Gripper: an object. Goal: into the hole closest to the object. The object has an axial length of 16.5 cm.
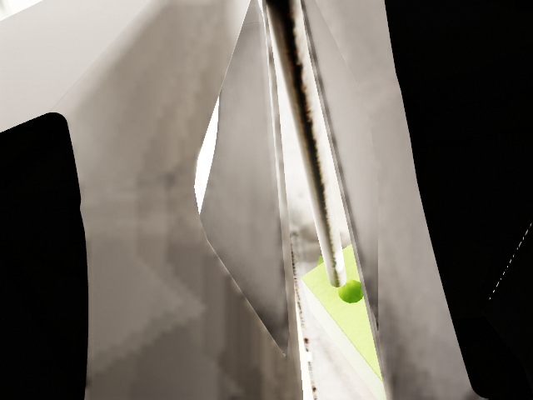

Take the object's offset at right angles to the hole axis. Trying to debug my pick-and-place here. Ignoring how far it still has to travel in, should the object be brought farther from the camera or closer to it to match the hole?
Closer
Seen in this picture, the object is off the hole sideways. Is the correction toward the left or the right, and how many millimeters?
Toward the right, 4.5 mm
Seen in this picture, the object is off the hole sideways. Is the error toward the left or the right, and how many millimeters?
Toward the left, 4.5 mm
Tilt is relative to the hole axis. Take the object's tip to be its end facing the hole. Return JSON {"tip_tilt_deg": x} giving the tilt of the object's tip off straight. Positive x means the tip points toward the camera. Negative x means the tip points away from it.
{"tip_tilt_deg": -6}
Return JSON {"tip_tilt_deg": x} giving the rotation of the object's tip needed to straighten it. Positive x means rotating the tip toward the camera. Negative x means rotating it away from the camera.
{"tip_tilt_deg": 6}
